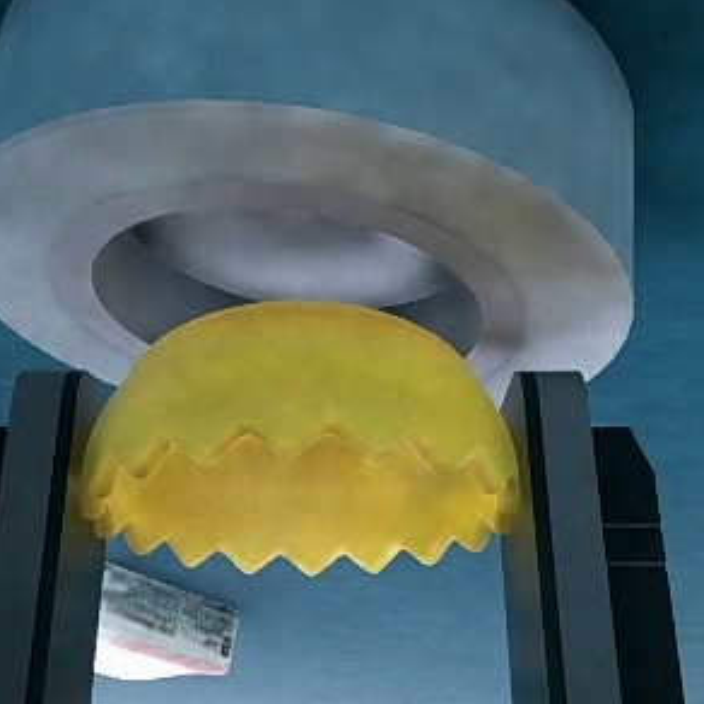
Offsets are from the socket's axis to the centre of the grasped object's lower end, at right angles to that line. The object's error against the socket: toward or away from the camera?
Toward
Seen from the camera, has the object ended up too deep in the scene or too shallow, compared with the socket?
Too shallow
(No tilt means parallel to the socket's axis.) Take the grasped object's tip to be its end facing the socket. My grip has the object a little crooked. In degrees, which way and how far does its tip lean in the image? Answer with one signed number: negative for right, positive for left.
7°
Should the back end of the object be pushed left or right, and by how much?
Left, 7°
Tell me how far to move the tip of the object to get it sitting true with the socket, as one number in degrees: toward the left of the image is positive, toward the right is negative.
-7°
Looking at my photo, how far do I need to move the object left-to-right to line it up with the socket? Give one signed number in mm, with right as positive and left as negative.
-2.5 mm
